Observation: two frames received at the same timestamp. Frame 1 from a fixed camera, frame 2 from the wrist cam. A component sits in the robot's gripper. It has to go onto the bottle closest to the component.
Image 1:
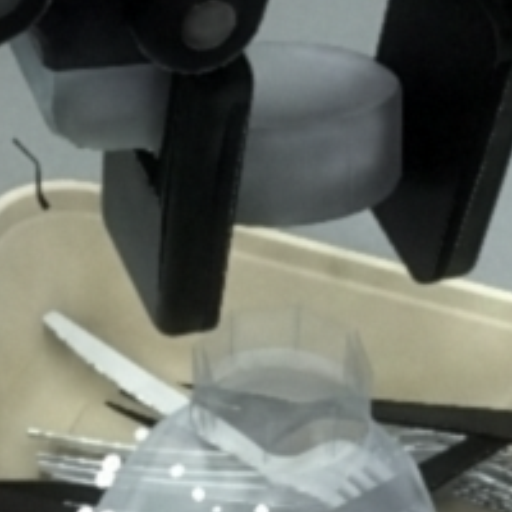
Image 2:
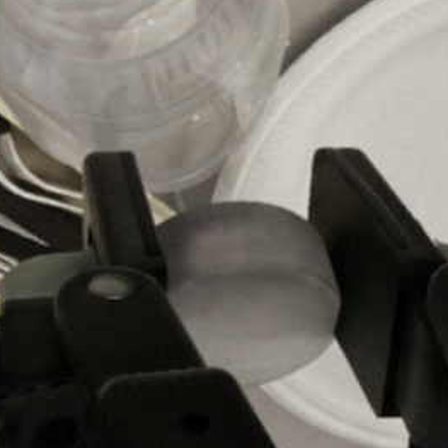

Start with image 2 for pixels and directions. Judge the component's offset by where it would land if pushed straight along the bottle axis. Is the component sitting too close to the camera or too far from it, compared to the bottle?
Too far
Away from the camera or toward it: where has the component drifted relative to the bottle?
Away from it
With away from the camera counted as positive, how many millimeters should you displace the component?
-1.6 mm
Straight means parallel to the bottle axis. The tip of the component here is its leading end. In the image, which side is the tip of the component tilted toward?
Right
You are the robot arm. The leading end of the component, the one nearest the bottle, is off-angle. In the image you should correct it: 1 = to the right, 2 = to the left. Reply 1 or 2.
2
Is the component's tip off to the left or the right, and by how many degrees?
The right, 4°
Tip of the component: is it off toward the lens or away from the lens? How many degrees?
Toward the lens, 13°
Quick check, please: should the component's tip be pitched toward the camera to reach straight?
No
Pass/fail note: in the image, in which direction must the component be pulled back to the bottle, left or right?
Left
